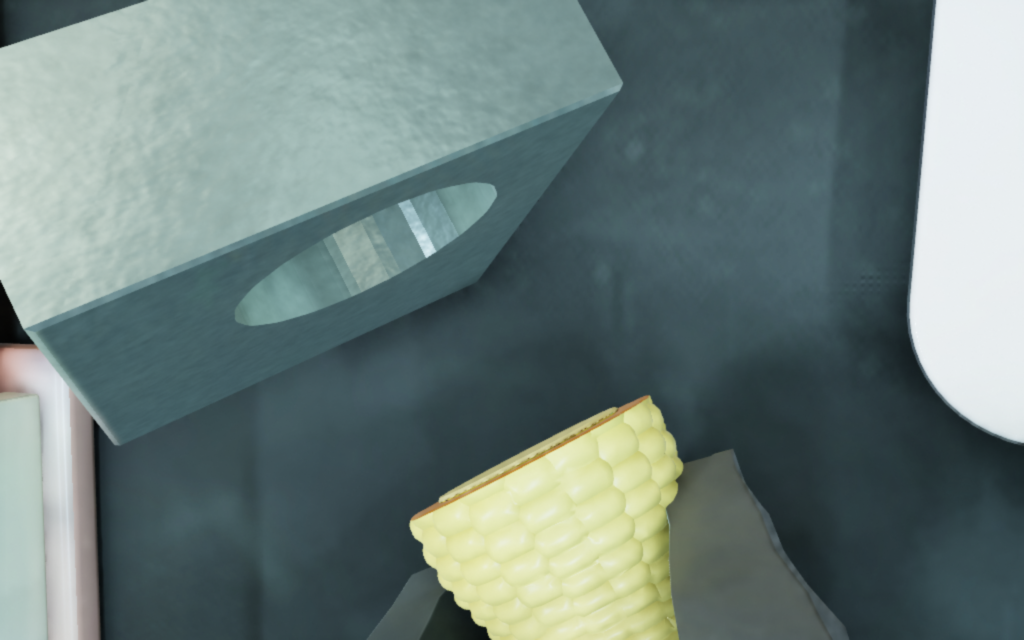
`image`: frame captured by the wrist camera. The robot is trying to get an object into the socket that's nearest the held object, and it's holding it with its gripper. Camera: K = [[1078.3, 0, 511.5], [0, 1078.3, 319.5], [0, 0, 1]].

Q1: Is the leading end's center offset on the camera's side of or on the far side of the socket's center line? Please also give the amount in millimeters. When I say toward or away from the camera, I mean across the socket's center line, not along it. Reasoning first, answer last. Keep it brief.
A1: Leading end at [526, 452], socket at [369, 257]
Gap along the axis ≈ 34.6 mm
Pushed straight in, it lands at [415, 237]
Its miss has a component of 3.8 px away from the camera
Scale that way ≈ 1.56 px/mm
Offset = 3.8 / 1.56 = 2.4 mm
=> far side, 2.4 mm
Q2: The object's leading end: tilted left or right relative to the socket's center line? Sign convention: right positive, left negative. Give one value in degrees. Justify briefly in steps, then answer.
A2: Leading end at [526, 452]
20 mm back along its center line: [592, 581]
If it were straight, that would be at [593, 581]
The difference has a component of 0.7 px left
At about 7.22 px/mm, that's 0.7 / 7.22 = 0.1 mm
Its back end leans asin(0.1 / 20) = 0° that way
=> 0
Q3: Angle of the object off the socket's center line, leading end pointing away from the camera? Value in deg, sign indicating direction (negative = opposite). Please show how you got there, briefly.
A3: If it were straight, the object would be seen about 90° from end-on
It's seen about 92° from end-on
Its back end leans 92 - 90 = 2° away from the camera, so its leading end points towards the camera
=> -2
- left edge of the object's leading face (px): [404, 516]
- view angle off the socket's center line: 77°
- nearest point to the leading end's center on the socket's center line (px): [481, 476]
